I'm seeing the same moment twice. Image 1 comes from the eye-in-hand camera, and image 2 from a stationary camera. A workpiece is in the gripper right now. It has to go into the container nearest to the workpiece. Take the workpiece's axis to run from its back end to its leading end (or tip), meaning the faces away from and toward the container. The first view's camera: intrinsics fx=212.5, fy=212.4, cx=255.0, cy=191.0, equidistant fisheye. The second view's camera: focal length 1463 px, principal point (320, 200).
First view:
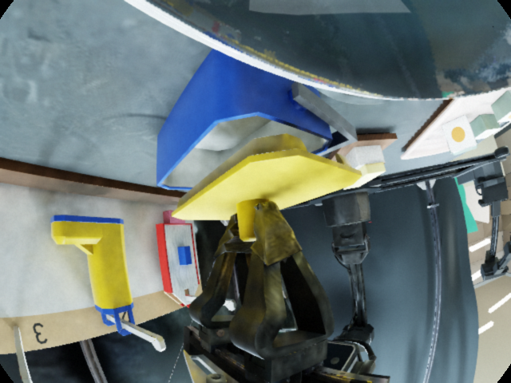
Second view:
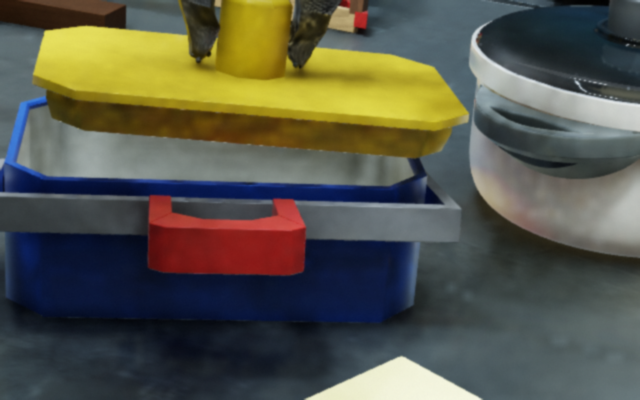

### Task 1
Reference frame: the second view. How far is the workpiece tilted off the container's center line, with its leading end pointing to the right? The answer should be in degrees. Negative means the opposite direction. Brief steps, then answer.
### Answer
Leading end at (244, 112)
30 mm back along its center line: (255, 13)
If it were straight, that would be at (250, 14)
The difference has a component of 5.5 px to the right
At about 3.46 px/mm, that's 5.5 / 3.46 = 1.6 mm
Its back end leans asin(1.6 / 30) = 3° that way, so its leading end points to the left
So: -3
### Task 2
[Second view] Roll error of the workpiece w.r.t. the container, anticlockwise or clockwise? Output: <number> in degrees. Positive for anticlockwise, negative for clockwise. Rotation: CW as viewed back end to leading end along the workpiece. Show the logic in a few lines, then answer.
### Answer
Across its leading end, its midline runs from (54, 96) to (427, 128)
Matched to the container, that would run from (54, 95) to (428, 129)
So it's rolled about 1° anticlockwise
So: 1
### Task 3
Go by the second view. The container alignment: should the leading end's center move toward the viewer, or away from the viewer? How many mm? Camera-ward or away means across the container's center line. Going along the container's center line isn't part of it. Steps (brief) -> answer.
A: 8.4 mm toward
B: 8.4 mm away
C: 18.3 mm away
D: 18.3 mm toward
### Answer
The second view: leading end at (244, 112), container at (216, 137)
The first view: leading end at (251, 183), container at (231, 168)
Let g be the gap along the axis, d the offset away from the second view's camera, and s the offset to the right in the second view
s ≈ 8.2 mm
In the second view it looks 7.7 mm out along the axis: 0.94 g + 0.35 d = 7.7
In the first view it looks 11.6 mm across the axis (right is positive): -0.8 d + 0.6 s = 11.6
Solving: g = 11.3 mm, d = -8.4 mm
So: B
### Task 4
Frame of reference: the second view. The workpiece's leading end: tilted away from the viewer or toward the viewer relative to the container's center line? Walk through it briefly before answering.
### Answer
Leading end at (244, 112)
30 mm back along its center line: (255, 13)
If it were straight, that would be at (250, 14)
The difference has a component of 1.7 px away from the viewer
At about 0.92 px/mm, that's 1.7 / 0.92 = 1.8 mm
Its back end leans asin(1.8 / 30) = 3° that way, so its leading end points toward the viewer
So: Toward
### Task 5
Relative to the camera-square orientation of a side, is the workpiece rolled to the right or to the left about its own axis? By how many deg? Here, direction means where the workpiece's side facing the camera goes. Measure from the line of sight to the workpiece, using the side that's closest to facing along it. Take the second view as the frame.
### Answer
Right, 6 deg
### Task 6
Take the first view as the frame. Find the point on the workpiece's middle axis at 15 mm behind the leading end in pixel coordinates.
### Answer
(253, 206)
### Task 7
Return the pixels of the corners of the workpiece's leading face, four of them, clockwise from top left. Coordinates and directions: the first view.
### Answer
(175, 201), (268, 125), (353, 159), (244, 205)
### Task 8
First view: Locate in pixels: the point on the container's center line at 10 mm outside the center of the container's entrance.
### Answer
(232, 183)
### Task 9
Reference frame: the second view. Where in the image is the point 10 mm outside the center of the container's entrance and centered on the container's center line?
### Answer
(217, 106)
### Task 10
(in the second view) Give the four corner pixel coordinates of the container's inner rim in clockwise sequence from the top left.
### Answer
(30, 93), (388, 105), (424, 187), (9, 174)
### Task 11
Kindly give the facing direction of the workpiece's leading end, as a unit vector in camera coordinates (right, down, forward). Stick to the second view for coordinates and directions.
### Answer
[-0.12, 0.94, 0.32]
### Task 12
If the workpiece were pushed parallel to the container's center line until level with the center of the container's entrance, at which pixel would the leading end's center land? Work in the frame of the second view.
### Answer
(242, 148)
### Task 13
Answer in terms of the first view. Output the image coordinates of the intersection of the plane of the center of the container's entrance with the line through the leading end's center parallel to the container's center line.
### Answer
(248, 166)
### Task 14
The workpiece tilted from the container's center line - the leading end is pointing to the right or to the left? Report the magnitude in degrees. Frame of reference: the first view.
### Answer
Right, 1 deg
